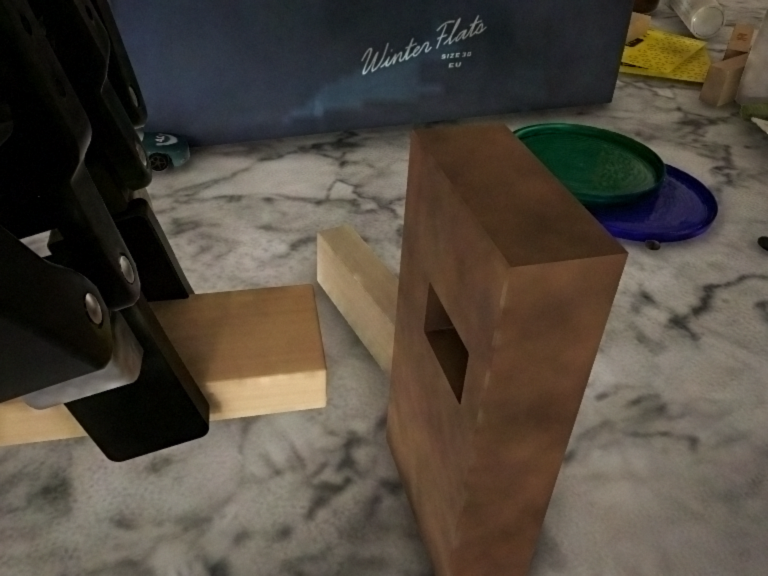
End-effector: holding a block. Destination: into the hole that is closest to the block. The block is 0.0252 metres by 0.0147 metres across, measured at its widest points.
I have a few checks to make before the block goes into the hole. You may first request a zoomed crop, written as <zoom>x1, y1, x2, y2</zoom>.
<zoom>170, 80, 560, 470</zoom>
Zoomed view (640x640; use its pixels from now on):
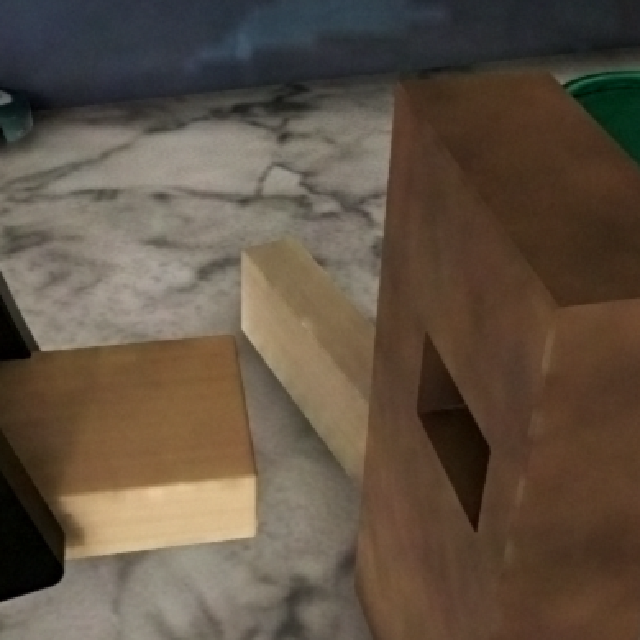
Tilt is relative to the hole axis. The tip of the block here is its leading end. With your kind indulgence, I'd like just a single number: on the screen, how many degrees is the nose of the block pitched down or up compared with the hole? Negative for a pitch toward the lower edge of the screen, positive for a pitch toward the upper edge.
-2.1°
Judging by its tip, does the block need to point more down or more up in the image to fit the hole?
up
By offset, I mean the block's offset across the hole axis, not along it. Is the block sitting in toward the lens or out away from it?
out
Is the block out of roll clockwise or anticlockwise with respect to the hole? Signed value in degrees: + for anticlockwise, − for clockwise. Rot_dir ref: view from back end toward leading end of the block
-11.0
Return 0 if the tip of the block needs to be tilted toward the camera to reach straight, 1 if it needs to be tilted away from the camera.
1
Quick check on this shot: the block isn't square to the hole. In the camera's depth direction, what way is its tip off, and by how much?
Toward the camera, 3.7°
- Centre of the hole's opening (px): (450, 428)
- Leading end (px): (245, 433)
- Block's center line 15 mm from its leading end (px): (137, 444)
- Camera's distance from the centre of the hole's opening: 16.4 cm
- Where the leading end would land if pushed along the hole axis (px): (434, 406)
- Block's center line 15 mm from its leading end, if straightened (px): (137, 448)
